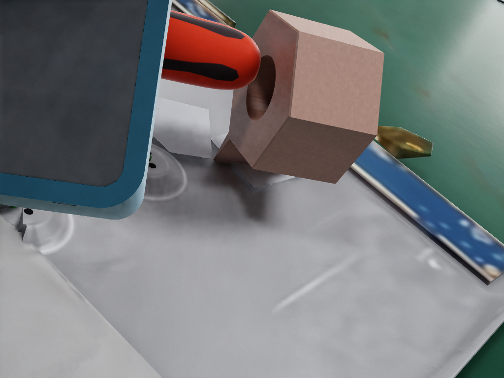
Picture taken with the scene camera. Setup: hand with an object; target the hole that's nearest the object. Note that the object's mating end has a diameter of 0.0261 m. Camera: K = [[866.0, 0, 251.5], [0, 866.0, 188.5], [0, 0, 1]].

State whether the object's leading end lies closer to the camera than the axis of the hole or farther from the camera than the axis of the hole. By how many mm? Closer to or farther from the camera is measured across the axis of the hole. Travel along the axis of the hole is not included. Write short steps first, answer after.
Leading end at (256, 65), hole at (260, 87)
Gap along the axis ≈ 4.2 mm
Pushed straight in, it lands at (266, 68)
Its miss has a component of 1.2 px closer to the camera
Scale that way ≈ 0.98 px/mm
Offset = 1.2 / 0.98 = 1.2 mm
=> 1.2 mm closer
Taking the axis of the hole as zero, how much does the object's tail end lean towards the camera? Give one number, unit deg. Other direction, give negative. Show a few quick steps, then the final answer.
Leading end at (256, 65)
30 mm back along its center line: (185, 49)
If it were straight, that would be at (187, 49)
The difference has a component of 1.9 px farther from the camera
At about 0.8 px/mm, that's 1.9 / 0.8 = 2.4 mm
Its tail end leans asin(2.4 / 30) = 5° that way, so its leading end points closer to the camera
=> -5
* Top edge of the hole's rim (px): (267, 55)
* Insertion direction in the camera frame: [0.90, 0.15, 0.41]
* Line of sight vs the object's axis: 72 degrees
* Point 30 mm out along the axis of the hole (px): (191, 72)
